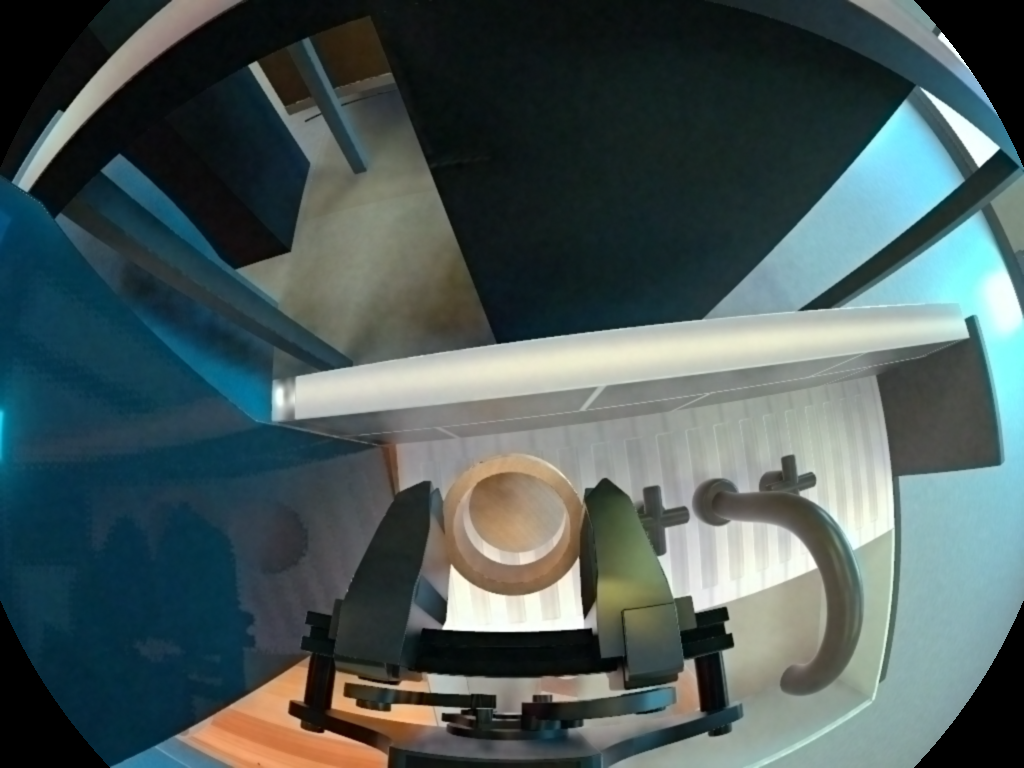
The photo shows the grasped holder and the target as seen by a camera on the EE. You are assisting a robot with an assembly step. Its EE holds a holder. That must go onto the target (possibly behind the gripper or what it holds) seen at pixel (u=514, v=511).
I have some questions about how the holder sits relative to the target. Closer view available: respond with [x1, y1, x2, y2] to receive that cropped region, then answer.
[450, 410, 660, 620]
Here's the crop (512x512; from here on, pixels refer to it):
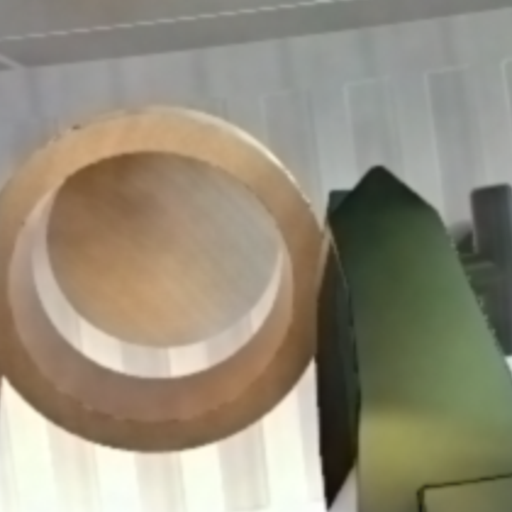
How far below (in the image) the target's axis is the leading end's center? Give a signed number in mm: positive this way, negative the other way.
-1.5
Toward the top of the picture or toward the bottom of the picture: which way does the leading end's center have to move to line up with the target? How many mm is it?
1.5 mm down
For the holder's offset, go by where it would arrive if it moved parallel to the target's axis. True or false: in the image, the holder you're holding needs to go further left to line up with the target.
True
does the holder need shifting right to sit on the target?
no
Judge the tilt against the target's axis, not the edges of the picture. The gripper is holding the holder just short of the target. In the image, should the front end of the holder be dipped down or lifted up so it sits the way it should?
down
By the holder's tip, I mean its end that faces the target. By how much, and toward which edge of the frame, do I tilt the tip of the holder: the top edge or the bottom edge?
5.7° toward the bottom edge
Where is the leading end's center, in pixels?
(156, 261)
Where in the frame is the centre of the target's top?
(157, 248)
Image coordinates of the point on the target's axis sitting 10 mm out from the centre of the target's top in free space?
(154, 255)
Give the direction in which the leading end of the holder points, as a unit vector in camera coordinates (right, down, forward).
[0.05, 0.12, 0.99]
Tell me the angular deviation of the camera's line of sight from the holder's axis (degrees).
13.1
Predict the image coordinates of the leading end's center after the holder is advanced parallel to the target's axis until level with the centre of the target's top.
(163, 239)
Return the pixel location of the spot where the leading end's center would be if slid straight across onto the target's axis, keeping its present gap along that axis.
(148, 273)
